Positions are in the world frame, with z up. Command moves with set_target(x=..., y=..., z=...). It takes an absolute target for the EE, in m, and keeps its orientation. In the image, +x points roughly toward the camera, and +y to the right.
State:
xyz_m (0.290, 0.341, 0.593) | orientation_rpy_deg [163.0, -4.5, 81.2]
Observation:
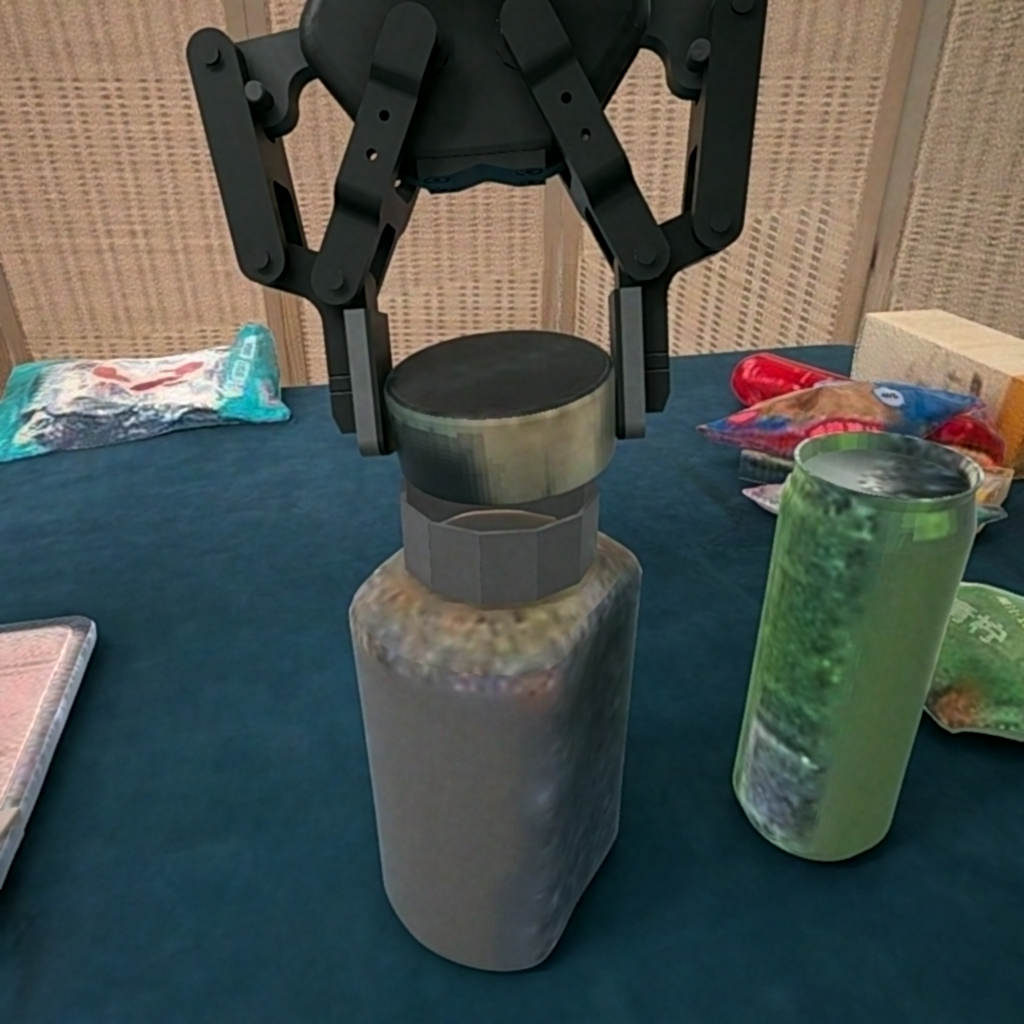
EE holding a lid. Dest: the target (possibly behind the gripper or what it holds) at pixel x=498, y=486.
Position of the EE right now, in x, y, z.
(0.290, 0.341, 0.593)
